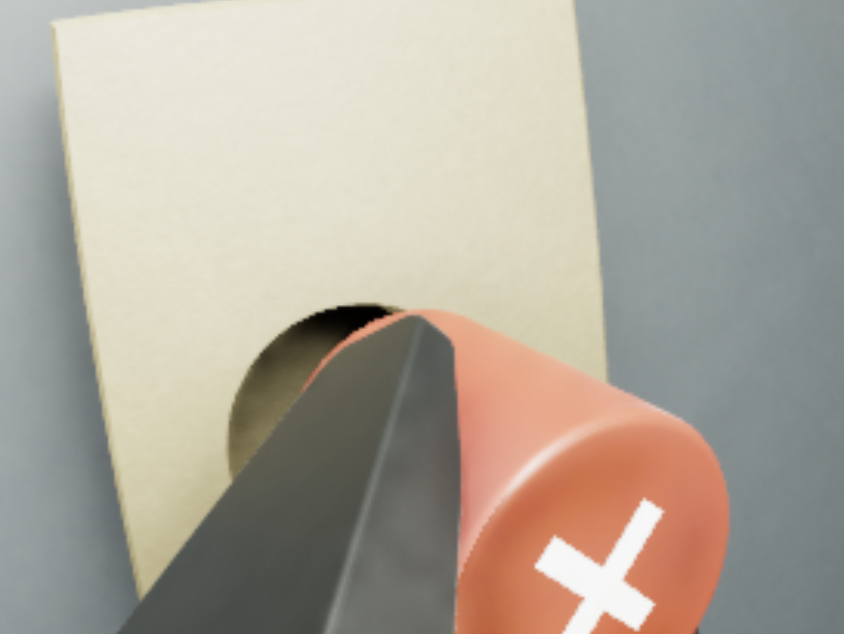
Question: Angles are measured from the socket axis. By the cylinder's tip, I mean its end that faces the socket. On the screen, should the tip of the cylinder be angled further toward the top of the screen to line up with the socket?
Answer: No
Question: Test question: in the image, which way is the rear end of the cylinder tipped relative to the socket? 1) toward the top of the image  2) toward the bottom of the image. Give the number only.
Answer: 2
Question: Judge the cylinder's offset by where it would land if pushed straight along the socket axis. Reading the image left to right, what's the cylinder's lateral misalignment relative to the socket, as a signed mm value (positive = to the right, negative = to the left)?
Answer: +2 mm
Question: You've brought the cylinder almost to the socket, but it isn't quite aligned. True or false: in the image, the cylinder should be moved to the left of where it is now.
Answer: True
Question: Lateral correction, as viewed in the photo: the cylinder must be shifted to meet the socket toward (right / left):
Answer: Left
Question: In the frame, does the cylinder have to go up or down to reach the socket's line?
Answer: It has to go down in the frame.
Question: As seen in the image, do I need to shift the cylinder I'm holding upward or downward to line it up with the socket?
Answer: downward
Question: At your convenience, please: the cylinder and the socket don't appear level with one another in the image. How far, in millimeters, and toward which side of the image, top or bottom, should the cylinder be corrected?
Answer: Toward the bottom, 2 mm
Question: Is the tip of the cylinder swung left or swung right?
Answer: It's swung left.
